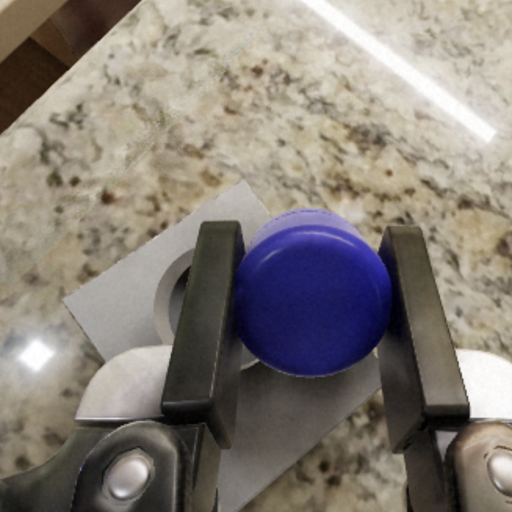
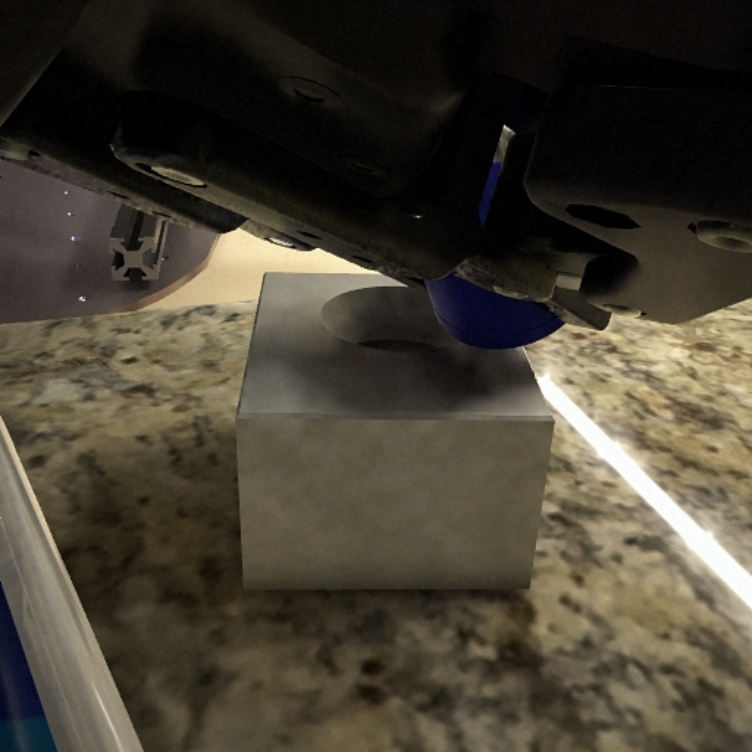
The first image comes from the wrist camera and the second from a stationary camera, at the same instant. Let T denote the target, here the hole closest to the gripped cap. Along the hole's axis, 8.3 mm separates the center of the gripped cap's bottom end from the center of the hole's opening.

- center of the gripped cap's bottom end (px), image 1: (308, 271)
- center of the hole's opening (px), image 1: (221, 305)
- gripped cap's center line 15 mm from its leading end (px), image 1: (311, 297)
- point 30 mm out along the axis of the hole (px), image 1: (199, 295)
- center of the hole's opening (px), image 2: (398, 316)
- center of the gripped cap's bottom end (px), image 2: (508, 292)
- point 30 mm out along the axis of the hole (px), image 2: (405, 172)
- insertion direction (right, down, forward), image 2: [-0.03, 0.88, 0.47]
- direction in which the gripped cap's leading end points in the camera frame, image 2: [0.28, 0.62, 0.73]
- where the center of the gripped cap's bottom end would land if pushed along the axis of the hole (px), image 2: (504, 330)
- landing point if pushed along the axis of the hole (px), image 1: (304, 276)
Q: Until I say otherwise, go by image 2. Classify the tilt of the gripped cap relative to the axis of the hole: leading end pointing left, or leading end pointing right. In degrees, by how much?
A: 16 degrees right
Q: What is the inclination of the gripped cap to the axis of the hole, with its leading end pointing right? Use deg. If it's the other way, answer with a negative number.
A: 16
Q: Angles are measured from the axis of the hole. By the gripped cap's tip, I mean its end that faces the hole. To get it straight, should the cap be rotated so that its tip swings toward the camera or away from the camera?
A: Toward the camera
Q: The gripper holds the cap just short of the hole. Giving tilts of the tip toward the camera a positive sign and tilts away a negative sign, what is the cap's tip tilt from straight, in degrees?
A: -23°
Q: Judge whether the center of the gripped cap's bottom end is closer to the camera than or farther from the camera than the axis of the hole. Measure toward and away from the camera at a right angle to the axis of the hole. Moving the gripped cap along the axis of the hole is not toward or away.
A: closer
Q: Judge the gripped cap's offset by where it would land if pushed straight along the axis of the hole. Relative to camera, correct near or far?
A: Far
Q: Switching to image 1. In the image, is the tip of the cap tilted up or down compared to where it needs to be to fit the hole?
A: up
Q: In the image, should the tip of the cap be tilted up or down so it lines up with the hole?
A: down
